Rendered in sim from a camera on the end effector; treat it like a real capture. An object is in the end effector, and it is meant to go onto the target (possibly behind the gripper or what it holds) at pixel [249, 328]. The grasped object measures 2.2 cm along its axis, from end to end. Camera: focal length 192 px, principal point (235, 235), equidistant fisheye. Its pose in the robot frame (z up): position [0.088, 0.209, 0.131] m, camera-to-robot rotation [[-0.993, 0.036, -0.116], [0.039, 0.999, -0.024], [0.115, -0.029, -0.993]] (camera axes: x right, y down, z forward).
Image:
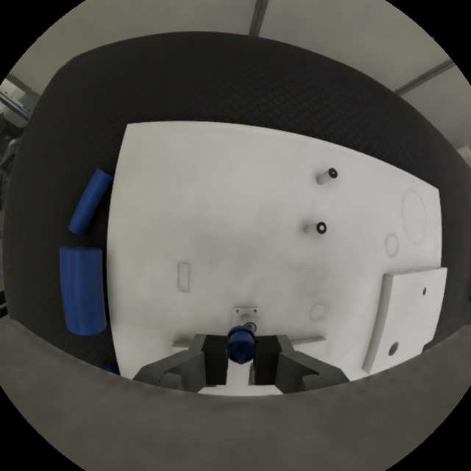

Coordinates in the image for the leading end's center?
(241, 337)

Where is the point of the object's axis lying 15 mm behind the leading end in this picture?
(241, 352)

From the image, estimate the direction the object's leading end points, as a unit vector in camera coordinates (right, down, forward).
[0.03, 0.02, 1.00]

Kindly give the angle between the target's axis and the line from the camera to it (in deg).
28

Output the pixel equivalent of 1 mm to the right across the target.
1.6

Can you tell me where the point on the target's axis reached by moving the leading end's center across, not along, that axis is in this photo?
(255, 342)

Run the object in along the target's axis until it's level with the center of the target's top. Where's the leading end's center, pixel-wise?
(237, 323)

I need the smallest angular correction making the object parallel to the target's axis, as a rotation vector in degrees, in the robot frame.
[0, -8, 0]

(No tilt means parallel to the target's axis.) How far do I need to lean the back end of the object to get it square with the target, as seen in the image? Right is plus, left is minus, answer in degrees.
8°

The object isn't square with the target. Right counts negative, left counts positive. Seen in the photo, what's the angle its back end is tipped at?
8°

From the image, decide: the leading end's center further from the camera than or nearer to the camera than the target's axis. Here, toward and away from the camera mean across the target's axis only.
nearer

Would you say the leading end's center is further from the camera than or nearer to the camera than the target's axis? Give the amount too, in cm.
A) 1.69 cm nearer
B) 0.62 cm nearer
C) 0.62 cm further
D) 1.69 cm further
B

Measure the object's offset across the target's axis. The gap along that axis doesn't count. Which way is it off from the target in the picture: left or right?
Left

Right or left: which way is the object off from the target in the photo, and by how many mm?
Left, 6.3 mm

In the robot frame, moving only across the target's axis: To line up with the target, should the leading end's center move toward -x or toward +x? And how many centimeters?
0.77 cm -x

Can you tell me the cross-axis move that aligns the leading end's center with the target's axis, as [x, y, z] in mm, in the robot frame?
[-7.7, 4.2, 0.0]

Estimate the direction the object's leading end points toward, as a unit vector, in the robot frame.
[-0.14, -0.01, -0.99]

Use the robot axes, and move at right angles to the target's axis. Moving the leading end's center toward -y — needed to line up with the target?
no
